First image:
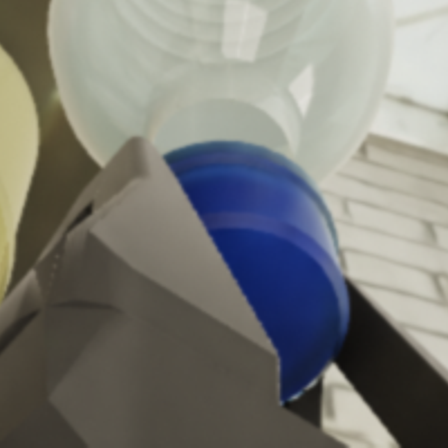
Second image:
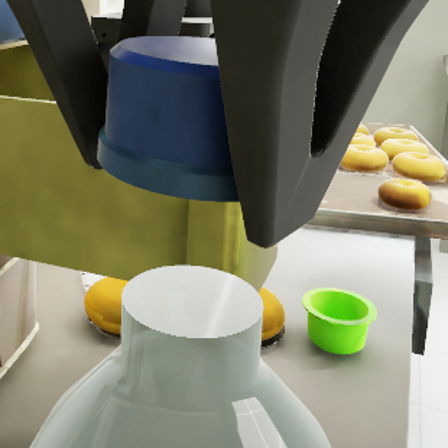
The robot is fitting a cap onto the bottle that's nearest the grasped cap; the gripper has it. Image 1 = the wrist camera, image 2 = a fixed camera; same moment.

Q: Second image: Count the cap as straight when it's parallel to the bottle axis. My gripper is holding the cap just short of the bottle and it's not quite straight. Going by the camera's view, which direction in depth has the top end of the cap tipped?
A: Toward the camera
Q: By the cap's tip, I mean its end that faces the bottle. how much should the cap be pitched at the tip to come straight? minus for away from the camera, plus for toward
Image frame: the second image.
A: +2°
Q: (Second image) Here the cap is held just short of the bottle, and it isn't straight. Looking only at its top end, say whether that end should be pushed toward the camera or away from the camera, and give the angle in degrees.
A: Away from the camera, 2°
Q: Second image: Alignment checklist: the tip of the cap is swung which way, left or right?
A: left
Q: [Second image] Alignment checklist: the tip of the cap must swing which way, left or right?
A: right
